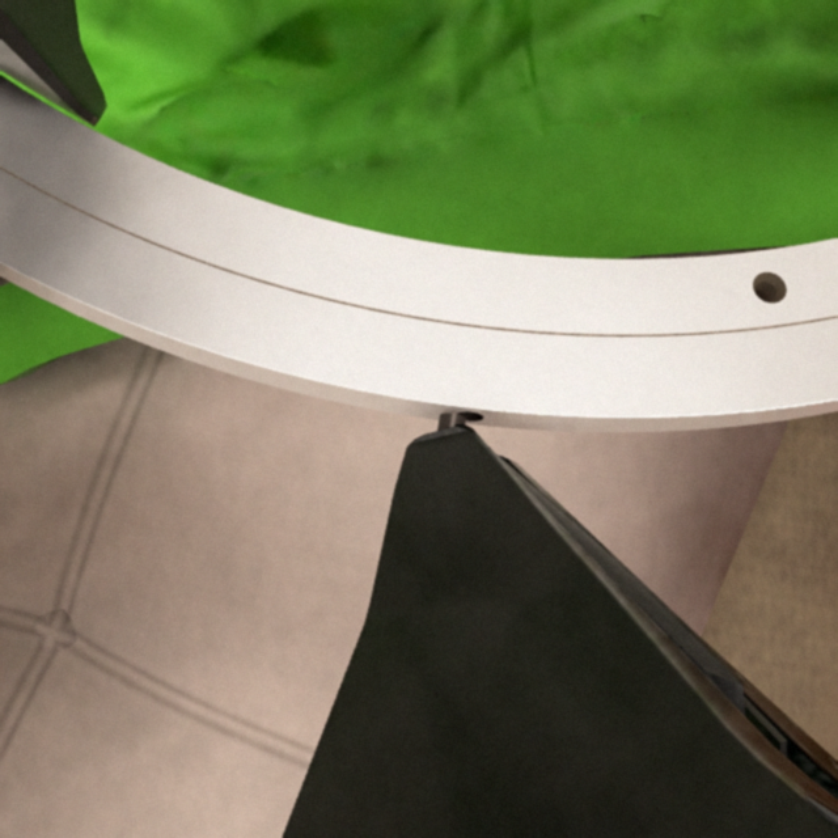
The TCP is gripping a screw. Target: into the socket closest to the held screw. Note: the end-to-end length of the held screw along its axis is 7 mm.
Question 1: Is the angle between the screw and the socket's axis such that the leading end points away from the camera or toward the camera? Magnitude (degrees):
0°

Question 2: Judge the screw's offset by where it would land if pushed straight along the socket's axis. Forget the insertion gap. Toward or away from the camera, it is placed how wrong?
Too much toward the camera

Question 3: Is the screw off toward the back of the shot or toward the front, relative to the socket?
Toward the front

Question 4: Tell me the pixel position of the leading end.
(452, 417)

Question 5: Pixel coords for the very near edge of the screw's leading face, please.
(452, 413)

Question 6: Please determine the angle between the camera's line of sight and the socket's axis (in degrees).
70°

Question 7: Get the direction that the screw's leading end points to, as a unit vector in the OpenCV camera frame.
[0.13, -0.94, 0.32]

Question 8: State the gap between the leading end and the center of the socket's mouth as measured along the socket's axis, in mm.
1 mm

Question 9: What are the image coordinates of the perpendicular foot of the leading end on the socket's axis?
(469, 423)

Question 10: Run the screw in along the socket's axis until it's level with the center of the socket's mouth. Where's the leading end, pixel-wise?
(453, 410)
